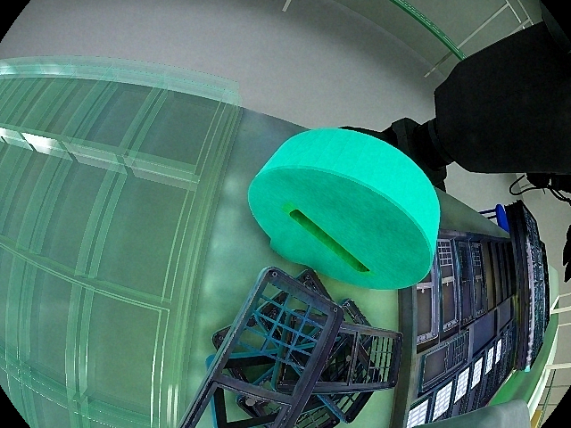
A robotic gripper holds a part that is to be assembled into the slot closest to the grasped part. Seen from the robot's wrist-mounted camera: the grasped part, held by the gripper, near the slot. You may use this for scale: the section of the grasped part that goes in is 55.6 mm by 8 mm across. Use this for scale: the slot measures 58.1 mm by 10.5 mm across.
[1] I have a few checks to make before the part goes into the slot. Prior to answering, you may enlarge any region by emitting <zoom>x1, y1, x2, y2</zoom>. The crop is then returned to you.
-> <zoom>130, 128, 430, 428</zoom>
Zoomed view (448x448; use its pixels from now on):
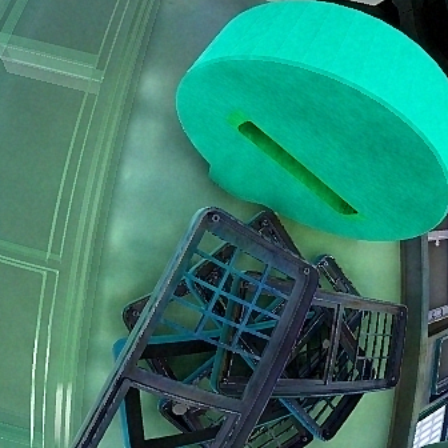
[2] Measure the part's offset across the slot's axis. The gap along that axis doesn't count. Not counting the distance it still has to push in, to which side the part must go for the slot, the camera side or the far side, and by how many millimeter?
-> To the camera side, 5 mm.
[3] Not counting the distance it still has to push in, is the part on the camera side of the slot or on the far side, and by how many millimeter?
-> On the far side, 5 mm.
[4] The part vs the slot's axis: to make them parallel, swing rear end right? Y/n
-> no
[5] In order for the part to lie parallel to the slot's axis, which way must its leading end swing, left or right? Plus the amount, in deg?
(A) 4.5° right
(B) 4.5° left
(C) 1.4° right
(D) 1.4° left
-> A
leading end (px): (267, 239)
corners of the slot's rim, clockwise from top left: (234, 127), (249, 119), (359, 213), (341, 214)
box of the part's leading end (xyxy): [203, 202, 322, 268]
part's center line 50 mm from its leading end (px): (206, 369)
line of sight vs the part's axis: 75.7°
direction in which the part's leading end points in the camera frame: [0.41, -0.77, 0.48]
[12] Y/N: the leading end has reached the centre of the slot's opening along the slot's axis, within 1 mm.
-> no
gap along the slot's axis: 26 mm
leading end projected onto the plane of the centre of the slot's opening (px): (298, 178)
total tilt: 4.6°
